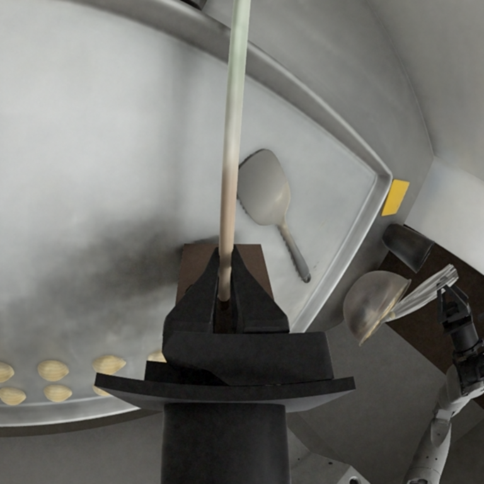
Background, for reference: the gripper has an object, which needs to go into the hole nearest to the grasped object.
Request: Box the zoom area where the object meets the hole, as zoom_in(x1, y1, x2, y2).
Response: zoom_in(120, 200, 300, 380)
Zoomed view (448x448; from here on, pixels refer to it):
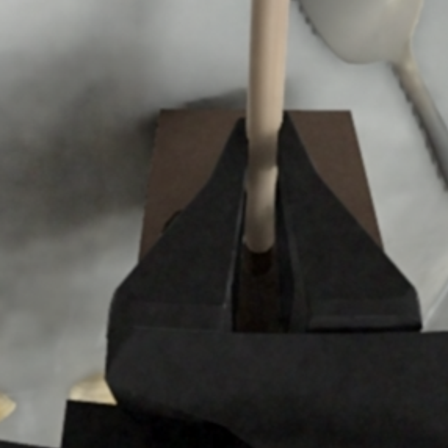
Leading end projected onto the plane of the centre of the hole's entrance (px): (259, 240)

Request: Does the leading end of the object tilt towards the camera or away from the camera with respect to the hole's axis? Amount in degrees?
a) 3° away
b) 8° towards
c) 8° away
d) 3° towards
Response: b

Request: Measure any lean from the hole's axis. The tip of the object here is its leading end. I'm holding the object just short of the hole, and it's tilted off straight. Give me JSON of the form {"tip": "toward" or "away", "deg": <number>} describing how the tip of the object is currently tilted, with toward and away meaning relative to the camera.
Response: {"tip": "toward", "deg": 8}
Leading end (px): (259, 237)
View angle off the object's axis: 50°
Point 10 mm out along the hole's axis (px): (261, 217)
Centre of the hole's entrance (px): (260, 241)
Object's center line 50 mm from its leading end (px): (265, 82)
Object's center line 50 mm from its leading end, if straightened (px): (265, 96)
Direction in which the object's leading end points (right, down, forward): [-0.07, 0.88, 0.47]
